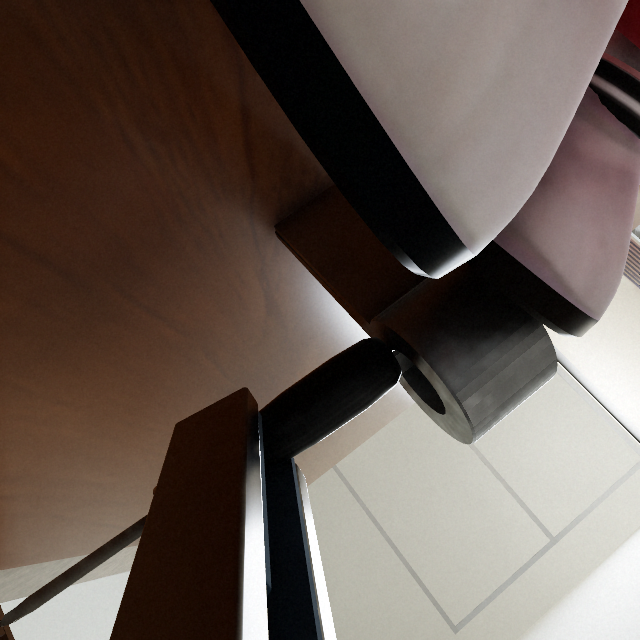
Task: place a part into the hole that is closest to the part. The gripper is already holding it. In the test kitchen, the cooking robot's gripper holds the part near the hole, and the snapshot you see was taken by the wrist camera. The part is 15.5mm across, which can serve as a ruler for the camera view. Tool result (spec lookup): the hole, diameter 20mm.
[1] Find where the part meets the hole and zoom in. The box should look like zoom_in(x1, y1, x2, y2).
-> zoom_in(250, 270, 550, 570)
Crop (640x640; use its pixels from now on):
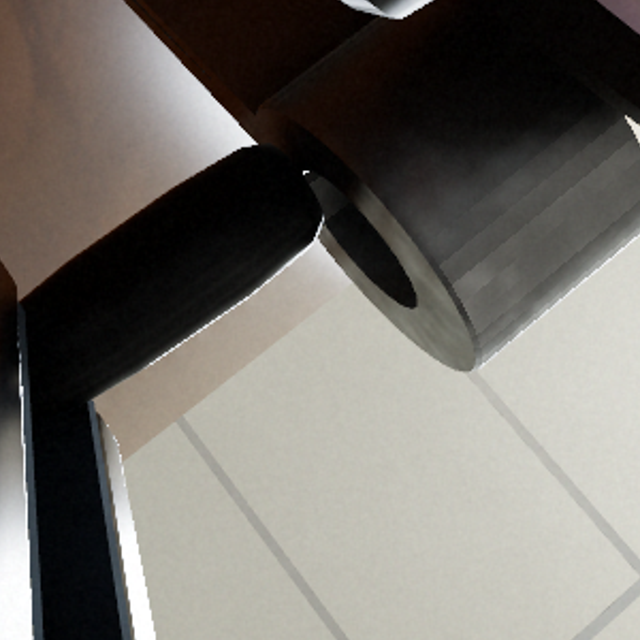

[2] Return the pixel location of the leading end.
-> [302, 178]

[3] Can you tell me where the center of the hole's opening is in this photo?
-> [357, 239]

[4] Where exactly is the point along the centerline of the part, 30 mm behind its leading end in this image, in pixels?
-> [95, 322]

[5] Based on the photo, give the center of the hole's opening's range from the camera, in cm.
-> 12.9 cm

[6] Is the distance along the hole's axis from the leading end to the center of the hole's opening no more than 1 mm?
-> Yes

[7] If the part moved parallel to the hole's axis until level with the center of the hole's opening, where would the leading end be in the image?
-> [303, 177]

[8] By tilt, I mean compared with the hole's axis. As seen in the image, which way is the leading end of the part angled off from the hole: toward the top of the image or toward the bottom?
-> bottom

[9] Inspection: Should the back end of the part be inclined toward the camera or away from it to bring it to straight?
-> The back end should be inclined 2° away from the camera.

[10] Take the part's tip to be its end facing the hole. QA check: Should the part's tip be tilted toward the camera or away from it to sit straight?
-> The tip should be tilted 2° toward the camera.

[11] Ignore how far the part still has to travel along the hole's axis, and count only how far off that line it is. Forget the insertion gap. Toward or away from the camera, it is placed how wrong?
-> Too far away from the camera

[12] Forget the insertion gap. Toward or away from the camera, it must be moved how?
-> Toward the camera
